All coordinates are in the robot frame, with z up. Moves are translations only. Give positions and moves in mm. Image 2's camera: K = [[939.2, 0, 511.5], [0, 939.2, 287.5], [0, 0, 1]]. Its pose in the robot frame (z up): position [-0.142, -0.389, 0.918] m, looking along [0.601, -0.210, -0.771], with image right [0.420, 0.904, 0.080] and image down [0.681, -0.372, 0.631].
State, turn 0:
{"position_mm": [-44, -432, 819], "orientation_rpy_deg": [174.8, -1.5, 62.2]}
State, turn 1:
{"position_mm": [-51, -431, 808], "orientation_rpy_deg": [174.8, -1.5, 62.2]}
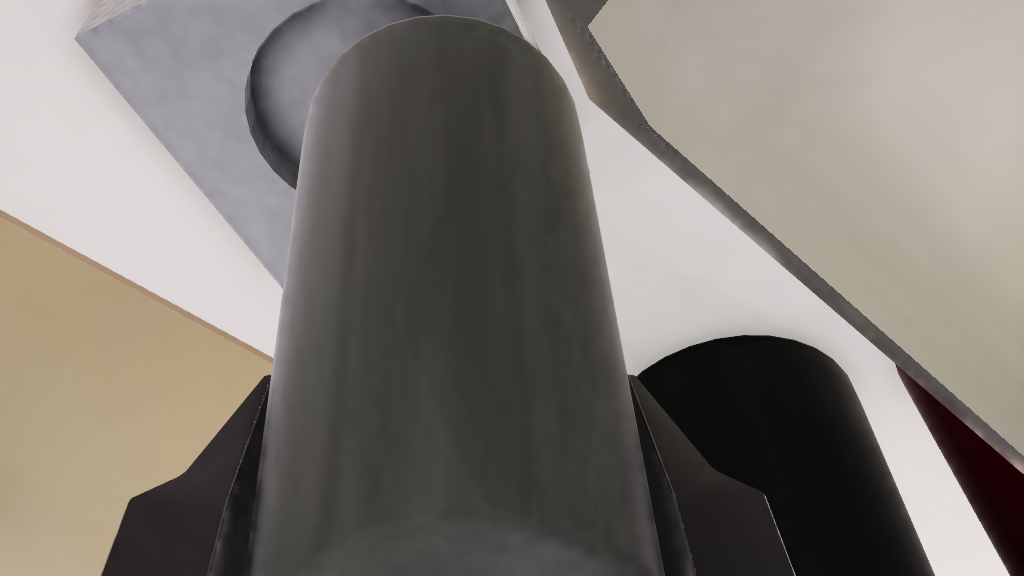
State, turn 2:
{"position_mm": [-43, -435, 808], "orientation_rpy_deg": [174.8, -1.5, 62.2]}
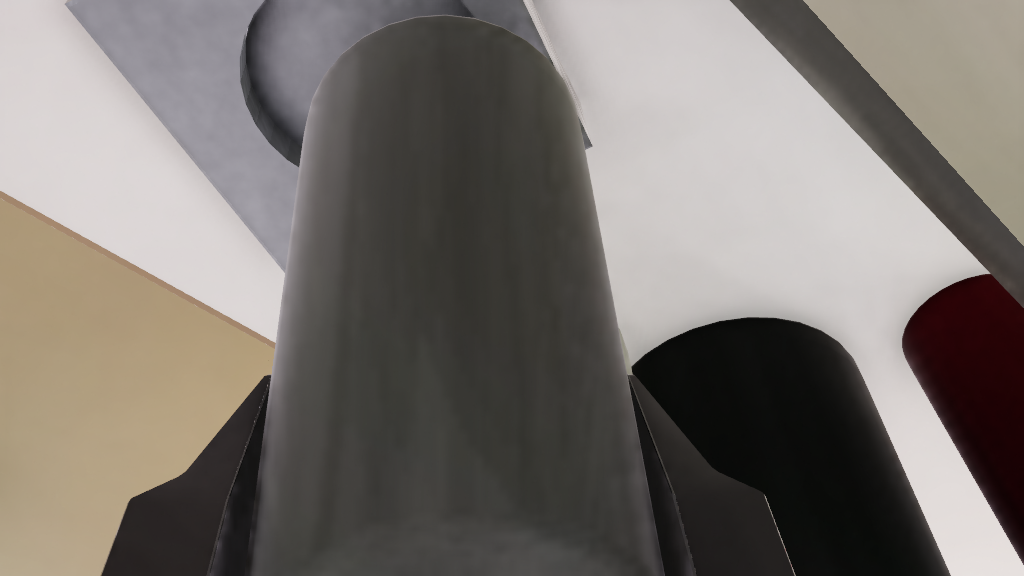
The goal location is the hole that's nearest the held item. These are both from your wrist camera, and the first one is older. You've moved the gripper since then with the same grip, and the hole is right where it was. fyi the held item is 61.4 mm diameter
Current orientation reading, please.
[174.8, -1.5, 62.2]

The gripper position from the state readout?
[-43, -435, 808]

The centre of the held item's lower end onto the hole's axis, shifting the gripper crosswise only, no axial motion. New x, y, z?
[-46, -455, 808]
